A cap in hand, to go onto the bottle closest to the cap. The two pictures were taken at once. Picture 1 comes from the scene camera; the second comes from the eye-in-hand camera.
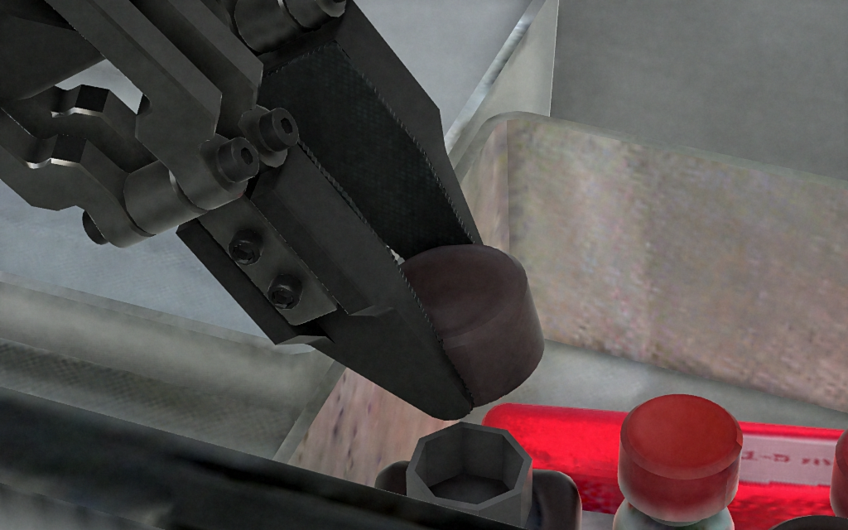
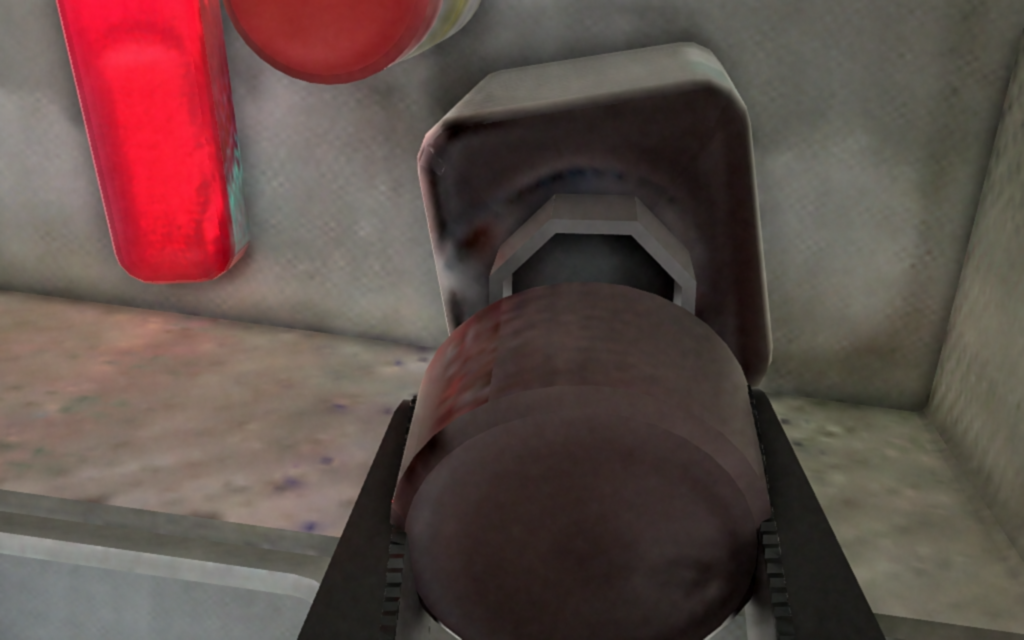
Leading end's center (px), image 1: [467, 358]
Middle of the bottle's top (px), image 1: [469, 465]
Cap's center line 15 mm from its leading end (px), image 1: [445, 292]
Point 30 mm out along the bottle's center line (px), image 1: [468, 338]
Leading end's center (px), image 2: [583, 422]
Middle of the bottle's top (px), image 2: [590, 319]
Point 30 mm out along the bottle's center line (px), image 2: [584, 443]
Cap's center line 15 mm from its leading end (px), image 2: [583, 552]
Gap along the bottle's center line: 25.2 mm
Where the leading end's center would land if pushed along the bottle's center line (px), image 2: [588, 322]
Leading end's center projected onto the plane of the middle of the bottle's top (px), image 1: [467, 464]

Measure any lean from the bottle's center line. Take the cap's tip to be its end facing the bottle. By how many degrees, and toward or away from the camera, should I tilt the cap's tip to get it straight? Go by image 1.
1.7 degrees, away from the camera.

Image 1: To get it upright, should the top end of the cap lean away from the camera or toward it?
toward

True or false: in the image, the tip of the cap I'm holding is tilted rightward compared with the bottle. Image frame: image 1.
True

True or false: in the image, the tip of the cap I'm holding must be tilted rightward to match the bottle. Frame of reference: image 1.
False

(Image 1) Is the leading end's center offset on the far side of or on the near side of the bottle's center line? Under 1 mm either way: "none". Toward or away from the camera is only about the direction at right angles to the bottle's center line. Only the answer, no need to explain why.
none

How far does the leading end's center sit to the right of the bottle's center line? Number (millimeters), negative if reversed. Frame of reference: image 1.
-0.3

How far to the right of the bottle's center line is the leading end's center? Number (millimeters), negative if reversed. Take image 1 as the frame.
-0.3

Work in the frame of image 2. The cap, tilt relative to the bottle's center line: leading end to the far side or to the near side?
Near side

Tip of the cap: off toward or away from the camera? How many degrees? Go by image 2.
Toward, 13.4°
